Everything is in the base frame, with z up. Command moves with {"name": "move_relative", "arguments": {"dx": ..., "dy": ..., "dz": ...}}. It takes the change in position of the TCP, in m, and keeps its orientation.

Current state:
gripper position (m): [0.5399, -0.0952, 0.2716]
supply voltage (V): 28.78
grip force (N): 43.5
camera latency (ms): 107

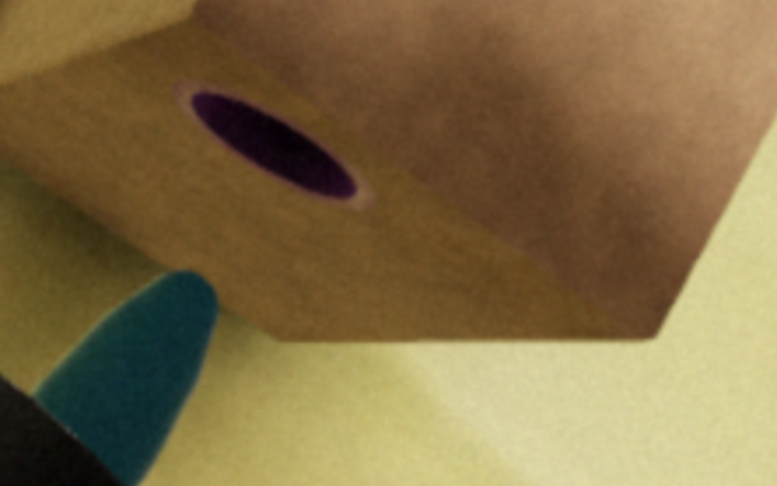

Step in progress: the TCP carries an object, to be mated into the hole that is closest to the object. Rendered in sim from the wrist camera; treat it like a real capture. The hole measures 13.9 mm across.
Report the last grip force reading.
43.5 N
